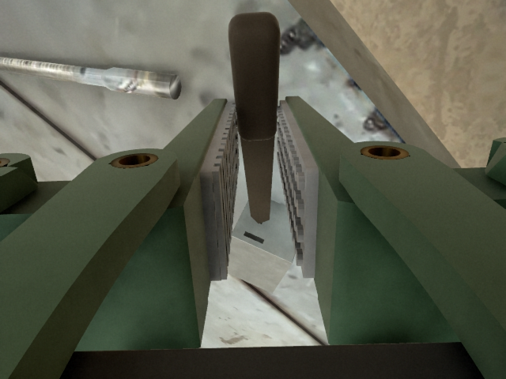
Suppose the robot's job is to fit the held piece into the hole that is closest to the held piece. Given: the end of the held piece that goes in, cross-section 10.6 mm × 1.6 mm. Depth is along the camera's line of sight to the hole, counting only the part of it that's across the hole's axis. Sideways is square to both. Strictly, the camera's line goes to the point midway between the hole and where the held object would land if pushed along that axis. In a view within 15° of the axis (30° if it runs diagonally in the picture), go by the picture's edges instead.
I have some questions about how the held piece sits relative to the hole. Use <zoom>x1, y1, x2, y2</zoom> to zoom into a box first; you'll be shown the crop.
<zoom>220, 170, 320, 270</zoom>
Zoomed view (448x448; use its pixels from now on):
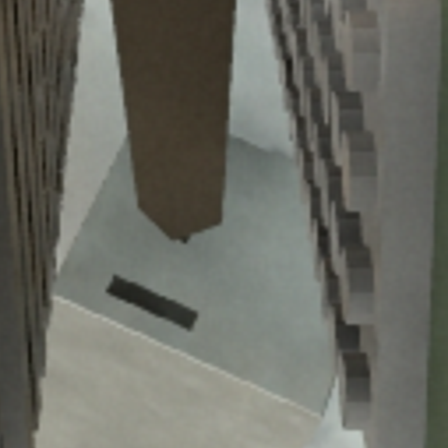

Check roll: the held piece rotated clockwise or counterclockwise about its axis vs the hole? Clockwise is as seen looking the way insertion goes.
counterclockwise

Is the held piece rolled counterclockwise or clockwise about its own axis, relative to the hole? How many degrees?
25° counterclockwise

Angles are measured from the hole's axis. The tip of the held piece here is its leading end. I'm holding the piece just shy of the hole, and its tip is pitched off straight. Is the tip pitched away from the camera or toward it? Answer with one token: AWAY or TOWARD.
AWAY
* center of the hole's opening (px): (152, 302)
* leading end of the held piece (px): (179, 235)
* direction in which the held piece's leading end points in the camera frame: [0.03, 0.51, 0.86]
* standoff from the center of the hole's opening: 16.2 mm
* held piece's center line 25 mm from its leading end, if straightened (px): (236, 109)
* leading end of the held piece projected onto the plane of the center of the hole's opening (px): (148, 305)
